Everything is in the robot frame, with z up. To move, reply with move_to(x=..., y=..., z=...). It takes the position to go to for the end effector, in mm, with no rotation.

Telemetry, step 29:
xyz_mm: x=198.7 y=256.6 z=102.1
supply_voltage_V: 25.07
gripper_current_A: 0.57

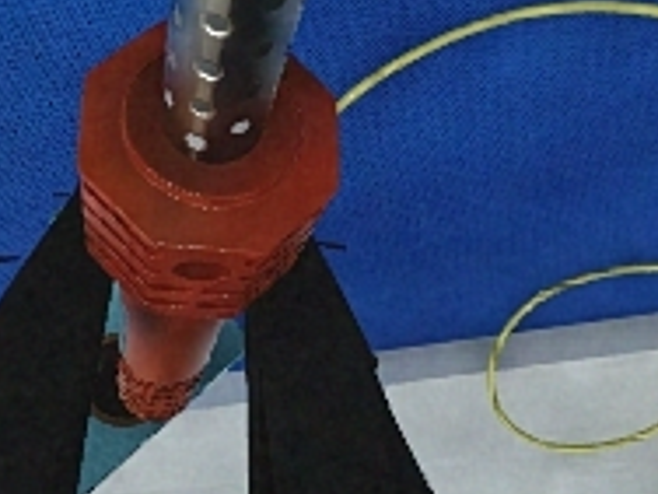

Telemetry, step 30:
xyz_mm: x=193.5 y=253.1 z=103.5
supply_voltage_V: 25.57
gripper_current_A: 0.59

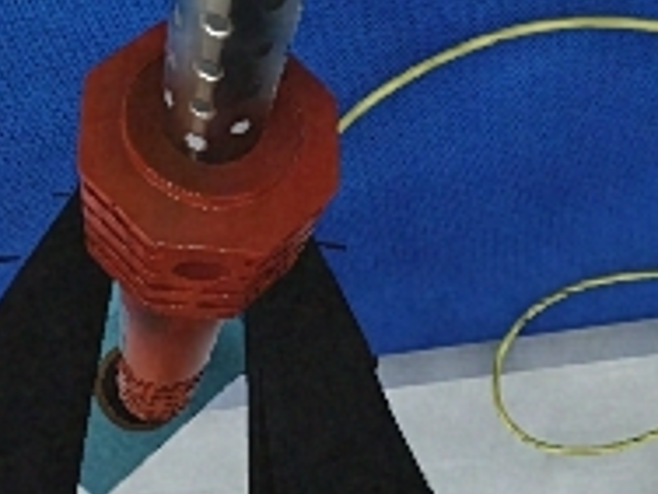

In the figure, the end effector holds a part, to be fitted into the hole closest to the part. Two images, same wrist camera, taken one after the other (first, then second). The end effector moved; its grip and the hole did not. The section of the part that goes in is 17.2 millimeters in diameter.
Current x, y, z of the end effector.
x=193.5 y=253.1 z=103.5
